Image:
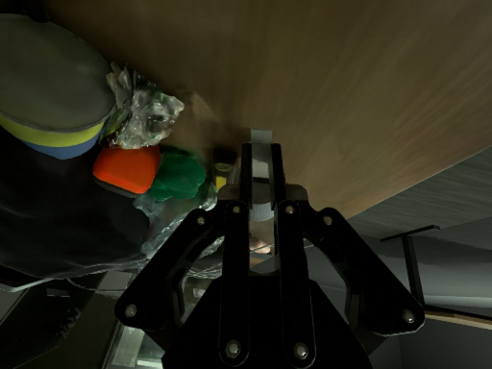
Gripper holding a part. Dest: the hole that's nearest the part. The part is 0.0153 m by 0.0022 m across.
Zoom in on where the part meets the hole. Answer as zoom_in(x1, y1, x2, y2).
zoom_in(220, 110, 320, 210)
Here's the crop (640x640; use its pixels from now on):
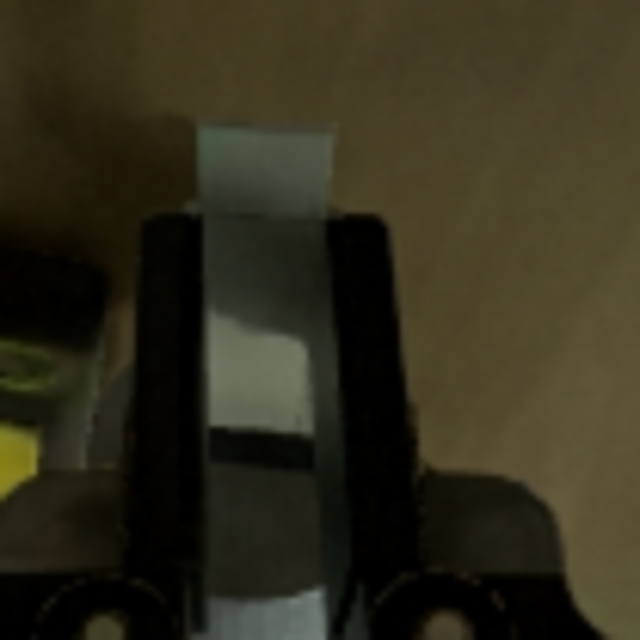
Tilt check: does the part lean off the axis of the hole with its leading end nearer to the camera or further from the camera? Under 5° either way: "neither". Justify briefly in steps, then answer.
If it were straight, the part would be seen about 30° from end-on
It's seen about 28° from end-on
Its rear end leans 30 - 28 = 2° nearer to the camera, so its leading end points further from the camera
Answer: neither
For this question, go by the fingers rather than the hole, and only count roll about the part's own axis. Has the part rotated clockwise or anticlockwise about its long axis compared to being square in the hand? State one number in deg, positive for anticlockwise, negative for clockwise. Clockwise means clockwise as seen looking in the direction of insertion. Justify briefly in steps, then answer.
Across its leading end, its midline runs from [188, 419] to [312, 427]
Square in the fingers, that would run from [188, 423] to [312, 423]
So it's rolled about 4° clockwise
Answer: -4
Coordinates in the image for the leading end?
[250, 423]
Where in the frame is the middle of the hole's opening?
[252, 450]
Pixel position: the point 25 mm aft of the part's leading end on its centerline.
[256, 314]
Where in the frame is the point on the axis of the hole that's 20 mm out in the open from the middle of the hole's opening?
[254, 366]
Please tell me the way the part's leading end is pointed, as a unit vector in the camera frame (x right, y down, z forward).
[0.03, 0.44, 0.90]
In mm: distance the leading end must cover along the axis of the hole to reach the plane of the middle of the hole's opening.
3.7 mm
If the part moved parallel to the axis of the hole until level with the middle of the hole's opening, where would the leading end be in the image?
[250, 437]
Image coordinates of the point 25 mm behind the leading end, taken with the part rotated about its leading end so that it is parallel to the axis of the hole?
[253, 308]
